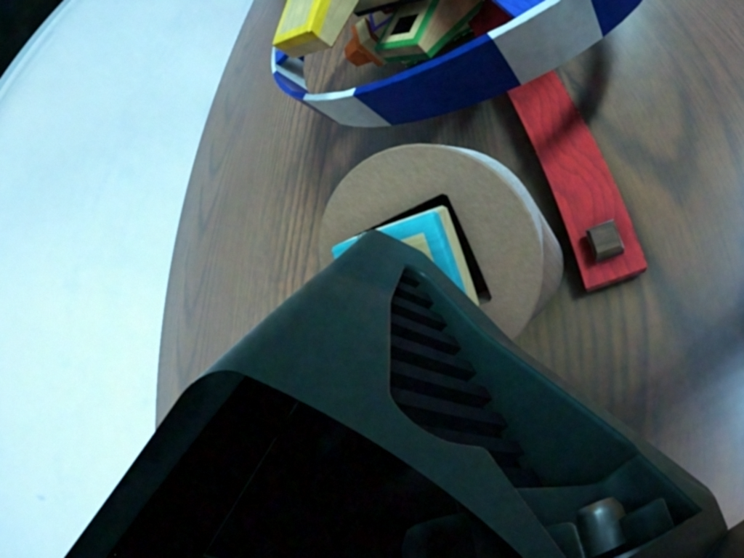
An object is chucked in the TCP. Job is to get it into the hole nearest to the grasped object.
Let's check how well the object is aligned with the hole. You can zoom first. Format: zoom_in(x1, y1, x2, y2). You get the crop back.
zoom_in(320, 110, 620, 410)
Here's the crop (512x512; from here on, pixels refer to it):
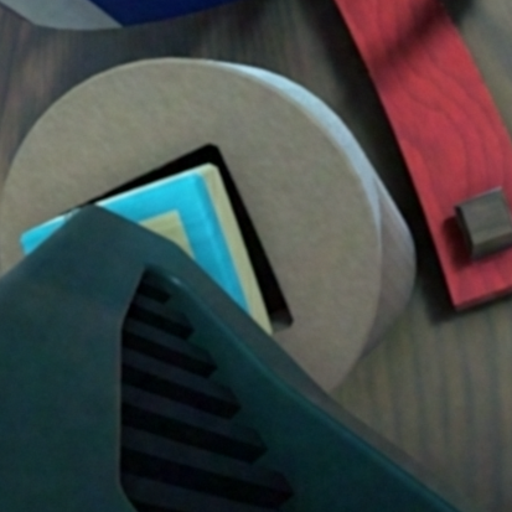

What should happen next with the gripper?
Turn the object 5° counterclockwise, as seen from its rear end. Then push it straight in.

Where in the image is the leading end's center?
(163, 273)

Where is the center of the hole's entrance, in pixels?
(170, 268)

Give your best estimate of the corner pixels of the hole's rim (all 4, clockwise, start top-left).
(54, 217), (214, 139), (296, 326), (131, 378)

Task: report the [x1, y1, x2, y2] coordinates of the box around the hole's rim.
[54, 139, 296, 378]

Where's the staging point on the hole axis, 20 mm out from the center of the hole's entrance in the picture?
(129, 304)
